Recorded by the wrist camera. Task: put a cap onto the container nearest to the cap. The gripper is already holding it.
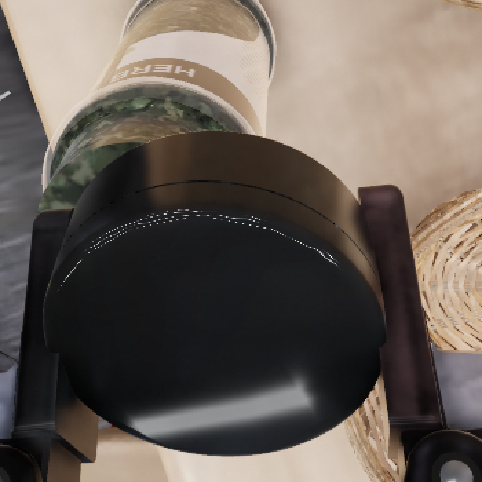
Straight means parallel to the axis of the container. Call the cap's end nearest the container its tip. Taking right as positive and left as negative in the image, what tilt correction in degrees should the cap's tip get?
2.0°
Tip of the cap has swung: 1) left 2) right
1
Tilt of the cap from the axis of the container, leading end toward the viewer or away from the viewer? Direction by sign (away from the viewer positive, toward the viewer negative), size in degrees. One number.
-6.9
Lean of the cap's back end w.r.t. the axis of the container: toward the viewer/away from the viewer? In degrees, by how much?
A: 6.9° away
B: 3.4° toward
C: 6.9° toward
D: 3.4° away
A
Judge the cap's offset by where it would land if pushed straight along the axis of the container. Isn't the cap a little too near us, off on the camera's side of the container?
Yes
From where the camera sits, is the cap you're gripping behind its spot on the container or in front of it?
In front
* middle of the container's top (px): [140, 239]
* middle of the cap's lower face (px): [218, 260]
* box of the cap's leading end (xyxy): [69, 129, 374, 368]
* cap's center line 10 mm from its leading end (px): [214, 302]
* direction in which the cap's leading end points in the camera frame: [0.12, -0.54, 0.83]
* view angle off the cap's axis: 39.8°
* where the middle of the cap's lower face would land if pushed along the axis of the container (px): [226, 200]
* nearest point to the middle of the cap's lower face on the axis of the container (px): [121, 302]
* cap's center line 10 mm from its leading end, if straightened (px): [213, 296]
